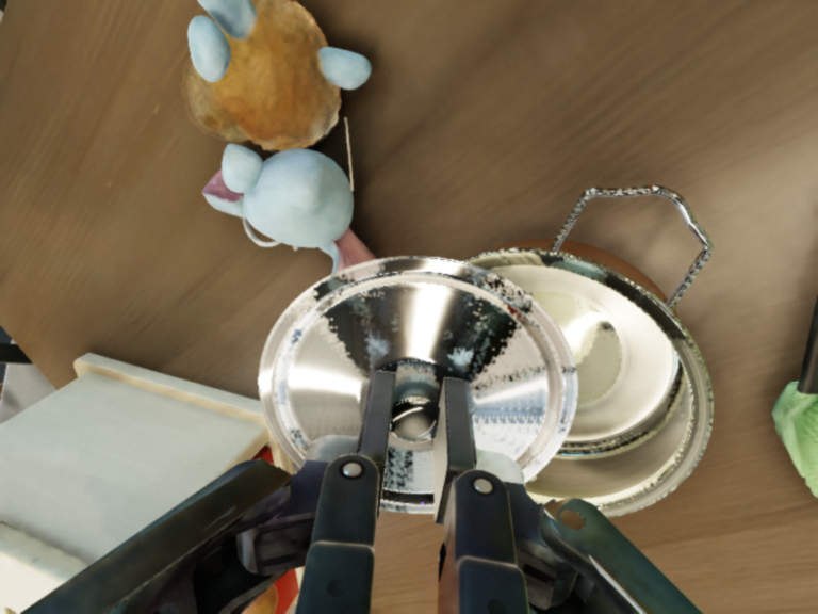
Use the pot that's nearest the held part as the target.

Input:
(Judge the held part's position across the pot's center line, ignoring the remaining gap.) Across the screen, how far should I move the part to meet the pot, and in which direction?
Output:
31.5 mm to the right

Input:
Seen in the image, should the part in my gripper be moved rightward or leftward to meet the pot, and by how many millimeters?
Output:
Rightward, 31.5 mm

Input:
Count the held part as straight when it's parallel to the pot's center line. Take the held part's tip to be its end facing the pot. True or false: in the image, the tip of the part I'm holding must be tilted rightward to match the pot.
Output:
True

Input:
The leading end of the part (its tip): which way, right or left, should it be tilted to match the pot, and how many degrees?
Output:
Right, 20.5°
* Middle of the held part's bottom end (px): [416, 398]
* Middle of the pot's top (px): [532, 398]
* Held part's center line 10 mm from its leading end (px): [415, 419]
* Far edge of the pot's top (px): [473, 490]
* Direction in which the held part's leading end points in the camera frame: [0.05, -0.47, 0.88]
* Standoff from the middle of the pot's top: 16.9 mm
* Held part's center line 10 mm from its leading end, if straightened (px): [403, 417]
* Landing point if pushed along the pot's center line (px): [436, 370]
